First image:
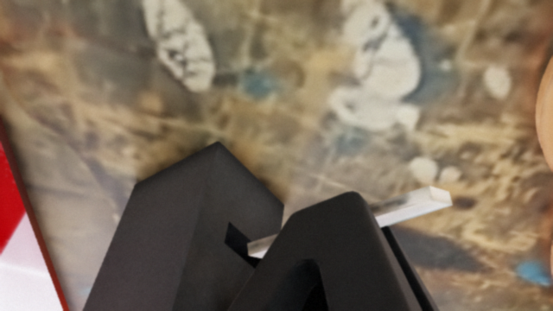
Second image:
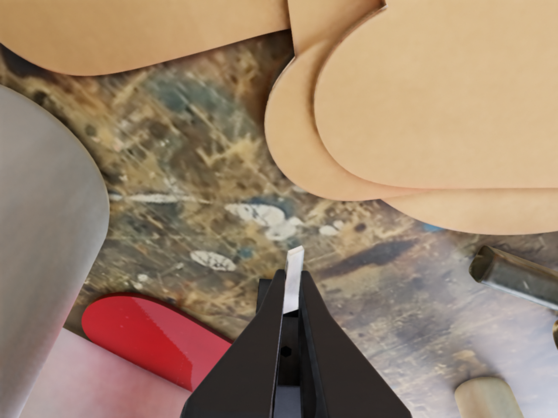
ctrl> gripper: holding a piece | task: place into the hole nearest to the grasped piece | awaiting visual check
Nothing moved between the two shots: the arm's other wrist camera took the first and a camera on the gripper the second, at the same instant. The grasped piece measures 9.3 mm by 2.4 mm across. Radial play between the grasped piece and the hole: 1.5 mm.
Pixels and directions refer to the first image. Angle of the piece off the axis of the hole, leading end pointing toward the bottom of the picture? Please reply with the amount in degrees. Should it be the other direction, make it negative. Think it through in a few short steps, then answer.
Leading end at (262, 253)
30 mm back along its center line: (401, 208)
If it were straight, that would be at (399, 201)
The difference has a component of 6.6 px toward the bottom of the picture
At about 5.96 px/mm, that's 6.6 / 5.96 = 1.1 mm
Its tail end leans asin(1.1 / 30) = 2° that way, so its leading end points toward the top of the picture
=> -2
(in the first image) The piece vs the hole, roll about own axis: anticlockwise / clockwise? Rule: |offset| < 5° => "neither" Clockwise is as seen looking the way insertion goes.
anticlockwise
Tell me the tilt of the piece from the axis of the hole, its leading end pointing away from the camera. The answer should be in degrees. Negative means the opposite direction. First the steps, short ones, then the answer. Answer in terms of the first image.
If it were straight, the piece would be seen about 56° from end-on
It's seen about 55° from end-on
Its tail end leans 56 - 55 = 1° nearer to the camera, so its leading end points further from the camera
=> 1
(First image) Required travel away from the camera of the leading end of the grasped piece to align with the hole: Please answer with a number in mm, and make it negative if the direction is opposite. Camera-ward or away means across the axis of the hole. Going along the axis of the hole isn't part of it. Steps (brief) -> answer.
The first image: leading end at (262, 253), hole at (246, 248)
The second image: leading end at (288, 310), hole at (287, 312)
Let g be the gap along the axis, d the offset away from the first image's camera, and s the offset downward in the first image
s ≈ 2.0 mm
In the first image it looks 2.7 mm out along the axis: 0.82 g + 0.58 d - 0.01 s = 2.7
In the second image it looks 0.6 mm across the axis (right is positive): 0.66 d + 0.75 s = 0.6
Solving: g = 4.3 mm, d = -1.4 mm
=> 1.4
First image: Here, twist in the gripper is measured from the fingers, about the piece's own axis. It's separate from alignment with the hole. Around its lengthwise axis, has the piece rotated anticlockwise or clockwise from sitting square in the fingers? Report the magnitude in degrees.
24° anticlockwise
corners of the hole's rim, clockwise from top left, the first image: (229, 221), (266, 254), (262, 275), (224, 242)
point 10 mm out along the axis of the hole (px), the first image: (285, 233)
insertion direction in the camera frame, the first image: [-0.79, 0.38, 0.48]
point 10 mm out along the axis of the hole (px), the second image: (288, 297)
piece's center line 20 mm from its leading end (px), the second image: (292, 279)
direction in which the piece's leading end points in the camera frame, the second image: [-0.06, 0.78, 0.62]
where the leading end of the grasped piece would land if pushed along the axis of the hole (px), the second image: (288, 316)
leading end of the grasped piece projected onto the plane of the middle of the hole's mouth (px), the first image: (245, 259)
